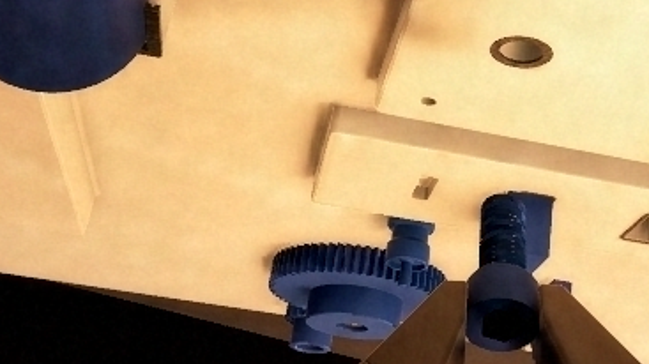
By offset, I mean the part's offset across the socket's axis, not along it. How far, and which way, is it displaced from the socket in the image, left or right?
1.0 mm left
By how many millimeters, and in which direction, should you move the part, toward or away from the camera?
2.7 mm away from the camera
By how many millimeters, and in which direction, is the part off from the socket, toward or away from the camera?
2.7 mm toward the camera
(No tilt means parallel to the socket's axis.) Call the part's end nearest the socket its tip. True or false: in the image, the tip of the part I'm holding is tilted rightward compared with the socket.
False
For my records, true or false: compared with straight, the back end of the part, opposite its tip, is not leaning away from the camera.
True
